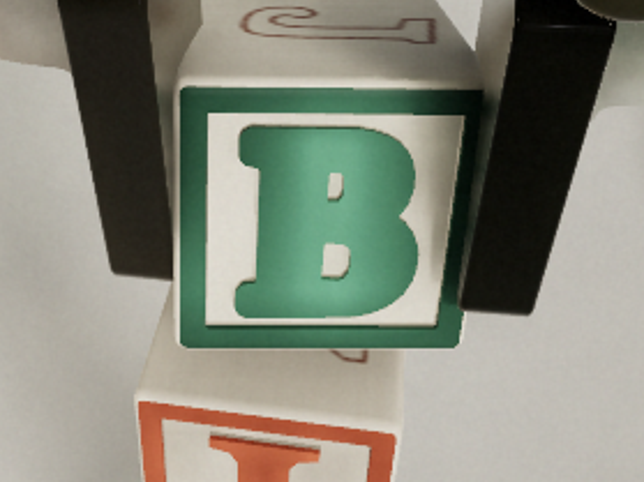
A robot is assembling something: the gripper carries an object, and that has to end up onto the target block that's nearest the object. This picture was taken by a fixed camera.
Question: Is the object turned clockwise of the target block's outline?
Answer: No.
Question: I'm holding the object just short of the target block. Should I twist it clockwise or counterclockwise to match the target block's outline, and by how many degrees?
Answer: Clockwise, 11 degrees.
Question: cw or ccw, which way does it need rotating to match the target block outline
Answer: cw
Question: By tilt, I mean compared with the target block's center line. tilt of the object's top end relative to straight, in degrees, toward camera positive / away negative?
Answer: -10°
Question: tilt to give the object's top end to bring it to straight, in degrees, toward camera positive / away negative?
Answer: +10°
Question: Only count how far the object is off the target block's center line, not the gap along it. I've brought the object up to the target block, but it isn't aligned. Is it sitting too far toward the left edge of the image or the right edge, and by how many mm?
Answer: The right edge, 2.6 mm
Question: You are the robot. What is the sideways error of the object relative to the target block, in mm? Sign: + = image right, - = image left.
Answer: +2.6 mm
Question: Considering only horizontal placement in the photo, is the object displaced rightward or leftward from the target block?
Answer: It's displaced rightward.
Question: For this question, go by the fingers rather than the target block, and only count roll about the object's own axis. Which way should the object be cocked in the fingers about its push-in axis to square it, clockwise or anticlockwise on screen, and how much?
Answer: clockwise, 10°
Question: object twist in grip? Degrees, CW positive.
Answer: -10°
